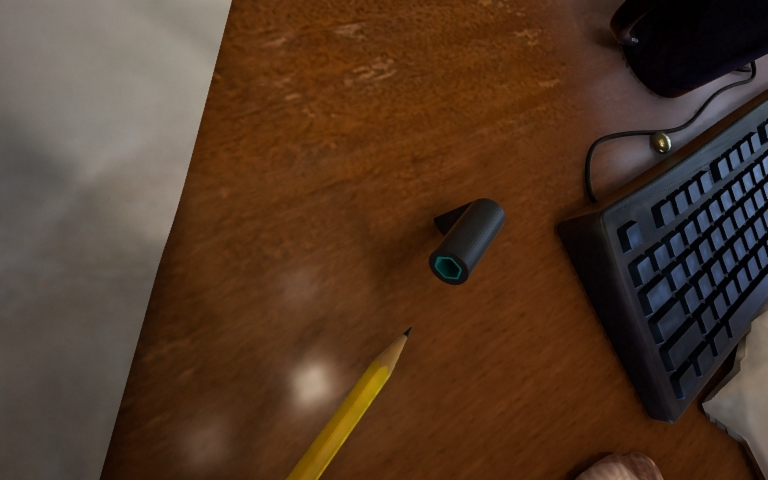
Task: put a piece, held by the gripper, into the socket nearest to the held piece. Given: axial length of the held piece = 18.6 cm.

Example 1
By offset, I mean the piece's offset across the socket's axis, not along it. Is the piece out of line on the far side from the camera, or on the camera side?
On the far side from the camera, 4.8 mm.
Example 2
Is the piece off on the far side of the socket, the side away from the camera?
Yes
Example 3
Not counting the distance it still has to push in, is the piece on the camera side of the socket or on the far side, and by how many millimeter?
On the far side, 4.8 mm.
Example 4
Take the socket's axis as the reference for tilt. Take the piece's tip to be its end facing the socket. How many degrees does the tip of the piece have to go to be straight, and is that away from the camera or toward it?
10°, away from the camera
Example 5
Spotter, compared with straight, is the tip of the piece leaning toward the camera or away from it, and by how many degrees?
Toward the camera, 10°
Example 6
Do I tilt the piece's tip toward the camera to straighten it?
No.
